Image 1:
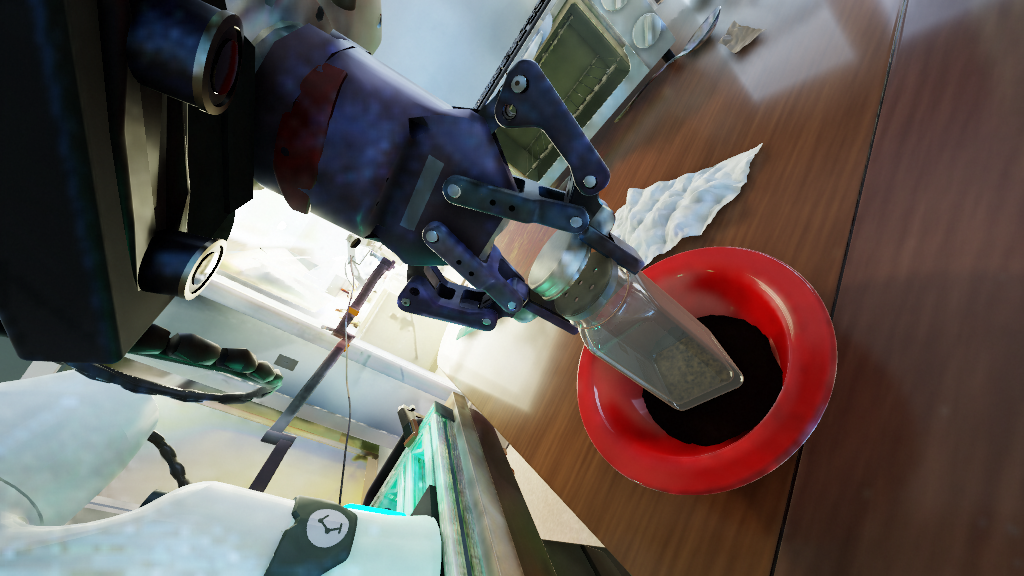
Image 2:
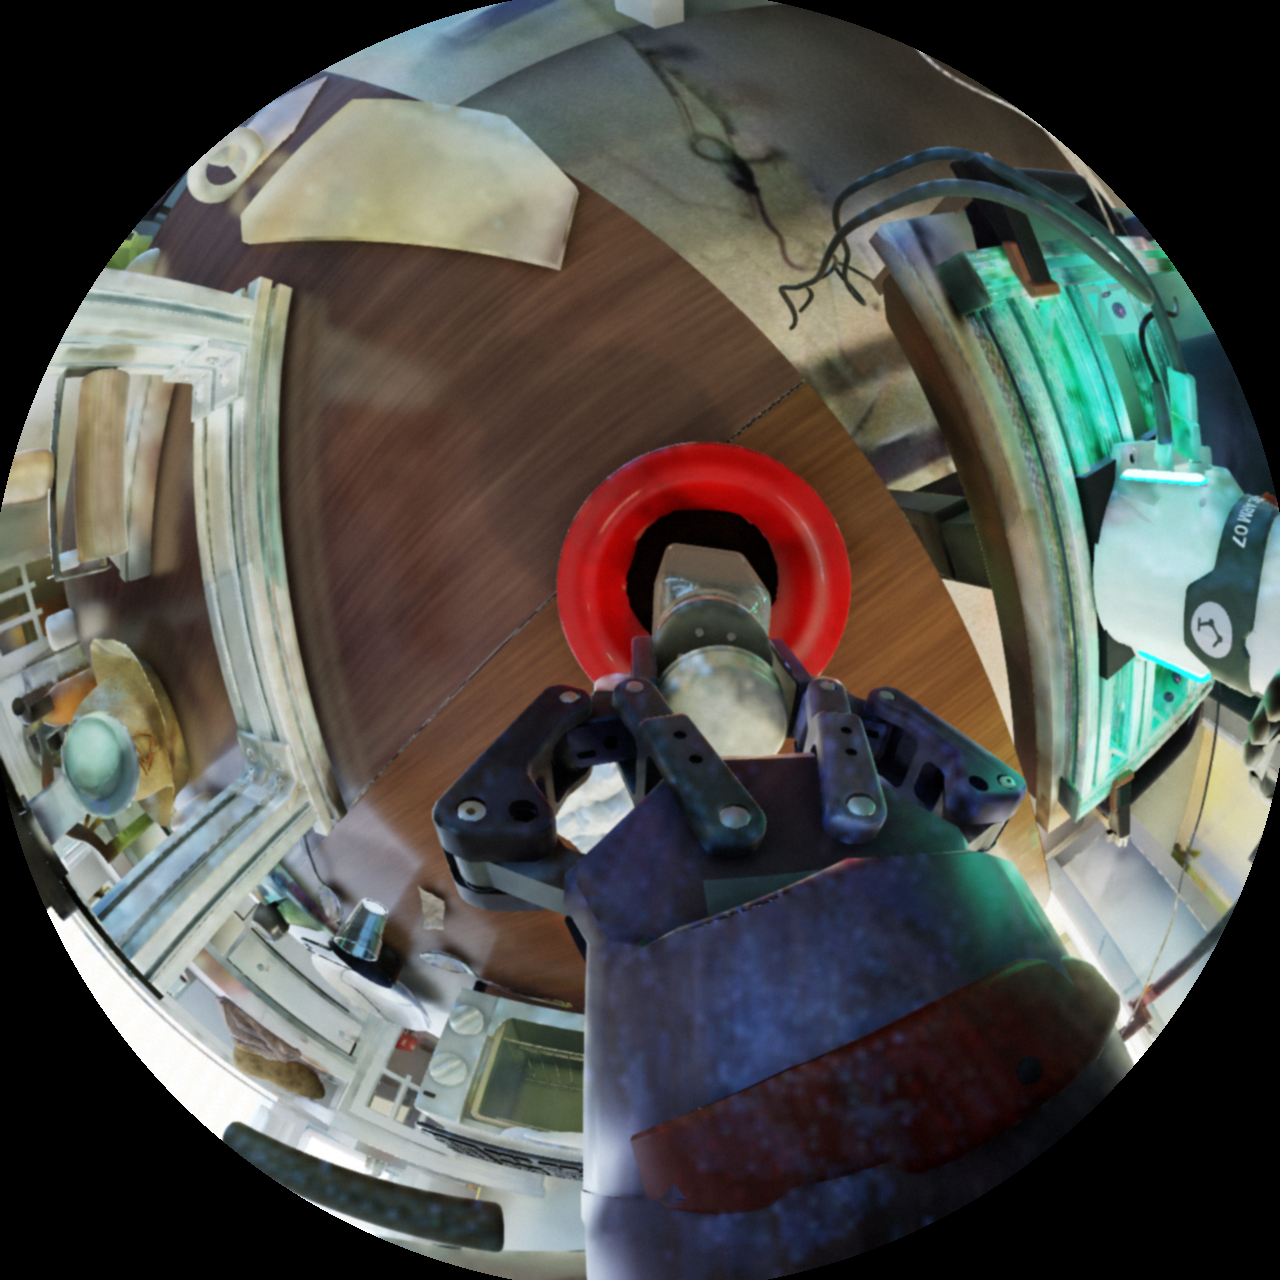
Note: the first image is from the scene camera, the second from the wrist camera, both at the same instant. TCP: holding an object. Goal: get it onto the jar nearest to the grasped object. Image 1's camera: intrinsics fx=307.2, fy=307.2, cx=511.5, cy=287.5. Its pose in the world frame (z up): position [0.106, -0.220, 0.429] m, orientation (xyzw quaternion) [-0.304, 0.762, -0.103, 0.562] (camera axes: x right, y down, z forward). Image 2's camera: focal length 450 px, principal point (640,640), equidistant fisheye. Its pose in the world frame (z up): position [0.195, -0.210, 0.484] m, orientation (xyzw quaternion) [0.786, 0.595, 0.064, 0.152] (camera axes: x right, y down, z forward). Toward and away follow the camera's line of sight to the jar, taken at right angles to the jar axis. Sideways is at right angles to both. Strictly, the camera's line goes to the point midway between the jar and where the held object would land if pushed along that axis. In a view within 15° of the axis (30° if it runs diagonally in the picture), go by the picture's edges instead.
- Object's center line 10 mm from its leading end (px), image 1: (551,258)
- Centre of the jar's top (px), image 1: (580,282)
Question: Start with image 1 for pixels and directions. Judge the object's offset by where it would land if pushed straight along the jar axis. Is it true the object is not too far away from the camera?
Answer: No
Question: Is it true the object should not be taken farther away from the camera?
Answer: Yes
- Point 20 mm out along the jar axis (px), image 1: (551,262)
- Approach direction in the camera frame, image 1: [0.79, 0.50, 0.35]
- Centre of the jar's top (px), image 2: (712,662)
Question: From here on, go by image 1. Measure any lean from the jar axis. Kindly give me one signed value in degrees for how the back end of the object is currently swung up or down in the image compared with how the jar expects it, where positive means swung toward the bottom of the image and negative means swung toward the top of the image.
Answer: +3°
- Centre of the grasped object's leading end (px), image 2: (719,708)
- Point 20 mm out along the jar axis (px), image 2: (717,687)
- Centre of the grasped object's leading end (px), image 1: (565,267)
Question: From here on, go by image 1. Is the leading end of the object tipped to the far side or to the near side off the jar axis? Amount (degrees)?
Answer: 7° to the near side
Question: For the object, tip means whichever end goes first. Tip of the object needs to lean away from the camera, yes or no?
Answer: Yes
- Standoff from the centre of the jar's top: 4.9 mm
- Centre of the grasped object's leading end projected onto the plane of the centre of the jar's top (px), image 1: (571,271)
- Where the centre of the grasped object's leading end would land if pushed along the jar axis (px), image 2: (718,702)
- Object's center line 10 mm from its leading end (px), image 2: (724,725)
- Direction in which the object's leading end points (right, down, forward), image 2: [-0.01, -0.41, 0.91]
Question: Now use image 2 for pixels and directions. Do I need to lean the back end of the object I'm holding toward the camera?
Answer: Yes.
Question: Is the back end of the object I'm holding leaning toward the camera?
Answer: No.
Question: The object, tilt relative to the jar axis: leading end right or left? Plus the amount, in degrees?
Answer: 4° left
